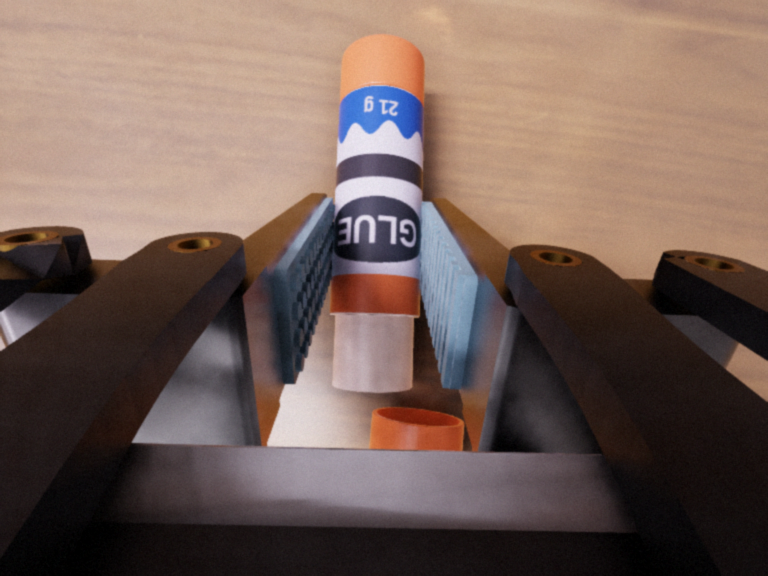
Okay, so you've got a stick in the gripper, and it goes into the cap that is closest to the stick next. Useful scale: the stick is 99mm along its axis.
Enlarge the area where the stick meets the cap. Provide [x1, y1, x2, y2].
[220, 110, 670, 560]
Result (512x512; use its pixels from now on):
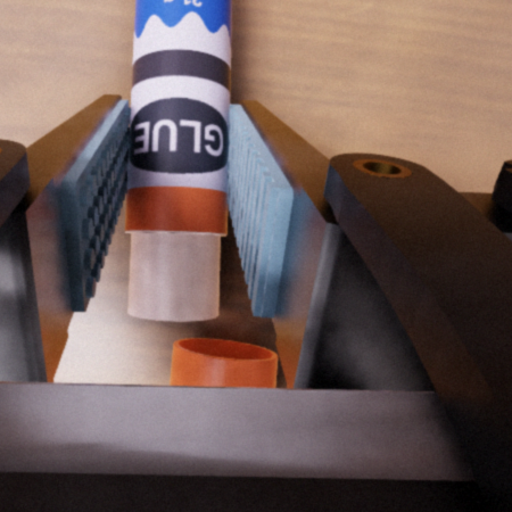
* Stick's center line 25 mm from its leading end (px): (176, 214)
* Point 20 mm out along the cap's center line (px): (231, 268)
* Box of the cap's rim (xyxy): [179, 339, 272, 359]
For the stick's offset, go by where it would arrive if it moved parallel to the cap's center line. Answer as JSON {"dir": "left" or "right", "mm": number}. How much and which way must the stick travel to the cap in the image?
{"dir": "right", "mm": 14}
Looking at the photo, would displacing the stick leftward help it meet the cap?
No
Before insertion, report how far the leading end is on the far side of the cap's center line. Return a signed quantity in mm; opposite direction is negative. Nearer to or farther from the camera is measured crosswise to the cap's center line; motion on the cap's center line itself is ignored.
-1
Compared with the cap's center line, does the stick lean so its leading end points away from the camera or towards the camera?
Away
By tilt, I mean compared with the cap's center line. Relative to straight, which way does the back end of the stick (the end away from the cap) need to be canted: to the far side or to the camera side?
Far side
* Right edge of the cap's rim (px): (272, 353)
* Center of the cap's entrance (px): (225, 348)
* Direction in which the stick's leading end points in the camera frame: [-0.03, 0.99, -0.10]
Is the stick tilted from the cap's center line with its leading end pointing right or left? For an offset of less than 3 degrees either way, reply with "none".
Right
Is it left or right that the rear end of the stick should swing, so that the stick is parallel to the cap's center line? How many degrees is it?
4 degrees right
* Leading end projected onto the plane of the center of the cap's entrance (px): (170, 342)
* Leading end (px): (173, 313)
